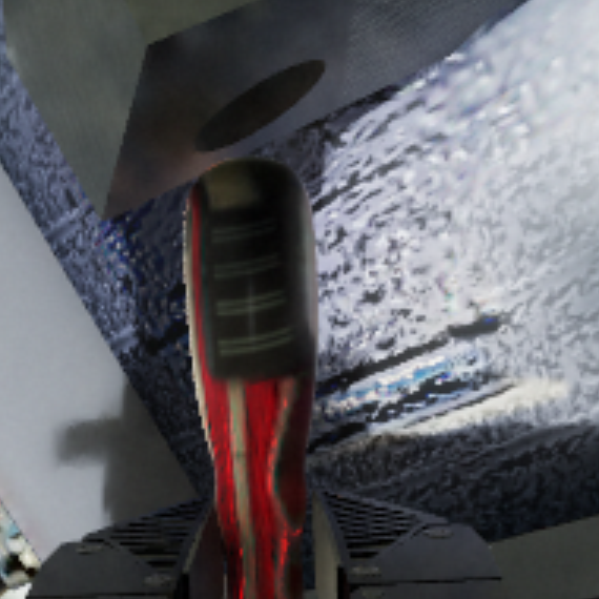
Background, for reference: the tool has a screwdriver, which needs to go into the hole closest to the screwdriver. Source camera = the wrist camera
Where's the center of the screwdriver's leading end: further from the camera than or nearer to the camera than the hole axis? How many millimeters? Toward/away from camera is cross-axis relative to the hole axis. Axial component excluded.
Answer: Hard to tell from this view: probably between 2.0 mm further and 13.0 mm further. A closer look or another angle would help.
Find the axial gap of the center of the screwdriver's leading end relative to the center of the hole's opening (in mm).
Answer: 5.6 mm
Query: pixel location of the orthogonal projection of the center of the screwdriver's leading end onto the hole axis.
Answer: (270, 134)
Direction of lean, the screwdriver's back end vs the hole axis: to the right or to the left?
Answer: left
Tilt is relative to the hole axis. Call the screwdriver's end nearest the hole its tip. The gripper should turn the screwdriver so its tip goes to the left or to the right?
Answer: So the tip goes to the left.
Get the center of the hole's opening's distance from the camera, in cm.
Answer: 16.3 cm
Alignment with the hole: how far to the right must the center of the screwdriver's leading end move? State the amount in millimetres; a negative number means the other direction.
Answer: +7.2
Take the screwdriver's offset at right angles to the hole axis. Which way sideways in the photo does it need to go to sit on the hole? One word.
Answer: right
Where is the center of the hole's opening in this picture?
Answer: (258, 109)
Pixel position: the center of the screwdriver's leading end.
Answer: (246, 158)
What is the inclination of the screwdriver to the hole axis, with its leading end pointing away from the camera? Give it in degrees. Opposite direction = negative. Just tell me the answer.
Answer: +4
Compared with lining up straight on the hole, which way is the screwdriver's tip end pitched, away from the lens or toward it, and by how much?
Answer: Away from the lens, 4°
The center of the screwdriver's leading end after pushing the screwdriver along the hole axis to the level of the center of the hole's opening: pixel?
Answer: (234, 135)
